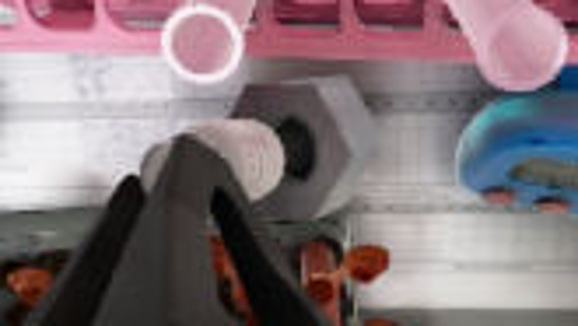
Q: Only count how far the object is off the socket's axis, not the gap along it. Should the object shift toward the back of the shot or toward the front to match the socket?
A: Toward the front

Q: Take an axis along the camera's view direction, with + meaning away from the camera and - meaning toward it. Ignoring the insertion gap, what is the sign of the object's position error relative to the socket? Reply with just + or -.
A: +
